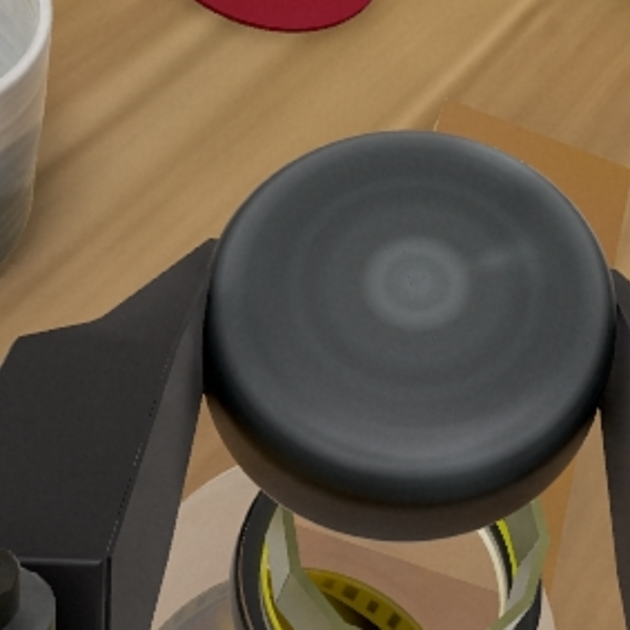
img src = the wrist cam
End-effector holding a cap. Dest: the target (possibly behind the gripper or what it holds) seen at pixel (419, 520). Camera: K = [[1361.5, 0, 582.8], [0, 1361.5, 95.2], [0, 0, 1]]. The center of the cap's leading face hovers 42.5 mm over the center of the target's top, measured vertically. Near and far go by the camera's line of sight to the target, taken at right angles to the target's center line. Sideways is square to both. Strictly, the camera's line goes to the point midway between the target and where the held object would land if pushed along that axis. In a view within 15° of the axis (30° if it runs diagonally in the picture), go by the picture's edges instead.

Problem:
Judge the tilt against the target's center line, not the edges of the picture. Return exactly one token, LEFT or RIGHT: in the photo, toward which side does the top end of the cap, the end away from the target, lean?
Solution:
LEFT
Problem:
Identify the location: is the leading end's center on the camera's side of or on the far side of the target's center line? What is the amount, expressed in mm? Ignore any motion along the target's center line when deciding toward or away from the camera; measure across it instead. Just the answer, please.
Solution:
camera's side, 7 mm
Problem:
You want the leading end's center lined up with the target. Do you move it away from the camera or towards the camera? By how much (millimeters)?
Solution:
away, 7 mm
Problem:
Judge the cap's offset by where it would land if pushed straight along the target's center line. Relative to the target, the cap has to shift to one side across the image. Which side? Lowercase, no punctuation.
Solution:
right
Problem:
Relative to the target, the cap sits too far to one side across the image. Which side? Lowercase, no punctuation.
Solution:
left
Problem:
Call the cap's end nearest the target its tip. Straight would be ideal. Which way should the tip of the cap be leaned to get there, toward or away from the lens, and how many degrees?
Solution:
Toward the lens, 9°
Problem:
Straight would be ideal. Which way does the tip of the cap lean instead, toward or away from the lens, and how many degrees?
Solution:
Away from the lens, 9°
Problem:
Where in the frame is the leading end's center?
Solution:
(407, 347)
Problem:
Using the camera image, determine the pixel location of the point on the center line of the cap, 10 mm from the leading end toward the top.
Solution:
(414, 299)
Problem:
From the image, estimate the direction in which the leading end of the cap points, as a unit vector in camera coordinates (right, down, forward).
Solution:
[-0.17, 0.61, 0.78]
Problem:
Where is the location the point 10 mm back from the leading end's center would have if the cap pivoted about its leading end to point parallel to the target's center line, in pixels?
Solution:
(433, 293)
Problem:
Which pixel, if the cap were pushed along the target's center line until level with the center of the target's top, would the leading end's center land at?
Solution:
(319, 529)
